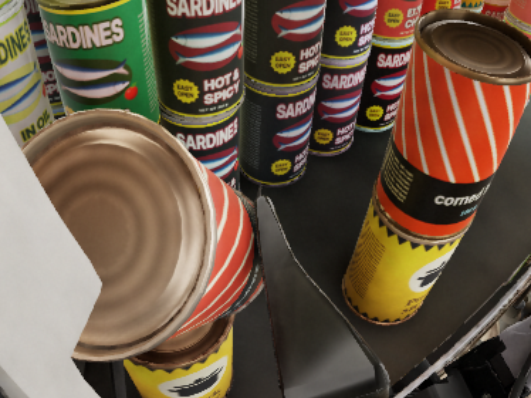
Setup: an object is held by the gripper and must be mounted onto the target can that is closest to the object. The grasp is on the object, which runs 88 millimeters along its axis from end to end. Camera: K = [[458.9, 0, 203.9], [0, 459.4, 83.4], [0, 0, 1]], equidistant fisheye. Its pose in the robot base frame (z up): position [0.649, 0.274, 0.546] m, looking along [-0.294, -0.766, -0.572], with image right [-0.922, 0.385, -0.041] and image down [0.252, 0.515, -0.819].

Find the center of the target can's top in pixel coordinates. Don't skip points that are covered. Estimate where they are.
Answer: (166, 305)
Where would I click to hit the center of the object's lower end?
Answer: (202, 251)
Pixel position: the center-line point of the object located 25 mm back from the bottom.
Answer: (181, 248)
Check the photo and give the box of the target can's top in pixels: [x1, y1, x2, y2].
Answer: [99, 250, 235, 367]
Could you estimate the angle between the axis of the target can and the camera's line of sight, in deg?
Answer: 28.2
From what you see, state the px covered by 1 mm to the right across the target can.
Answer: 2.5
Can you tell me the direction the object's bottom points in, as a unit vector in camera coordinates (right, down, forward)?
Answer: [0.27, 0.38, 0.89]
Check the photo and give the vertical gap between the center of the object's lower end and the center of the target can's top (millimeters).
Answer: 19.1
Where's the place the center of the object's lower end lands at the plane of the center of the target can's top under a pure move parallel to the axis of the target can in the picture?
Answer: (204, 277)
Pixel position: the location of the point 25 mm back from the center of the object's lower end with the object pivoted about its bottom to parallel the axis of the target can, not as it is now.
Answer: (199, 210)
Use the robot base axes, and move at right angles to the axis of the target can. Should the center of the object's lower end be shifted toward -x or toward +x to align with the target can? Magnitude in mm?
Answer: 18.9 mm +x
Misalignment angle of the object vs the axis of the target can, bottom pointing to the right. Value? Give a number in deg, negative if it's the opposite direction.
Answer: 17.8
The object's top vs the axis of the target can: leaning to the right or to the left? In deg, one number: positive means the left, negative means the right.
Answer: 17.8
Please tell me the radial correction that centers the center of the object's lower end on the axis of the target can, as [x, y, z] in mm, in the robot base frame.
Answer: [18.9, 6.4, 0.0]
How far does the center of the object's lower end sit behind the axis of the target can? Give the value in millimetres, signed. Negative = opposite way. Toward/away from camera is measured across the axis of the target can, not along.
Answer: 10.7
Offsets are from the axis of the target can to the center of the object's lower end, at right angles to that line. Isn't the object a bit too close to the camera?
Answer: No
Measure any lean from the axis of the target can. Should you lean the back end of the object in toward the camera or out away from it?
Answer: away
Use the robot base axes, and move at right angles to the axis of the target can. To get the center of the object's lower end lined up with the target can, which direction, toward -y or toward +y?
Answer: +y
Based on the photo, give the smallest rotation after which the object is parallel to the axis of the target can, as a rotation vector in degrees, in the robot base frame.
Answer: [23, -25, 0]
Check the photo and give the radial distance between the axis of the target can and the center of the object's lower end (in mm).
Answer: 19.9
